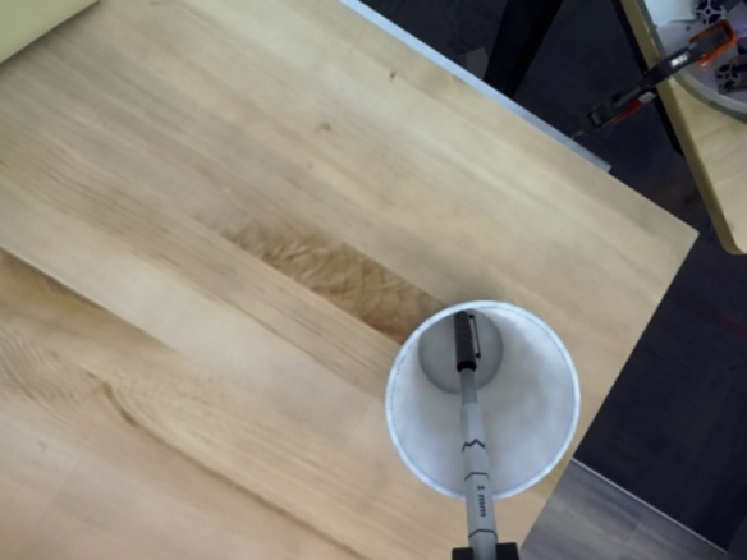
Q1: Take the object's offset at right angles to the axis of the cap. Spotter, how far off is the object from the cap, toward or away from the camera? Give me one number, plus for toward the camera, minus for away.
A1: -2.9 mm

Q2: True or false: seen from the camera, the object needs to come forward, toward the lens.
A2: True

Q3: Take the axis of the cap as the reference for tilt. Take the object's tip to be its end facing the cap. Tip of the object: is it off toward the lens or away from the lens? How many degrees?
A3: Away from the lens, 7°
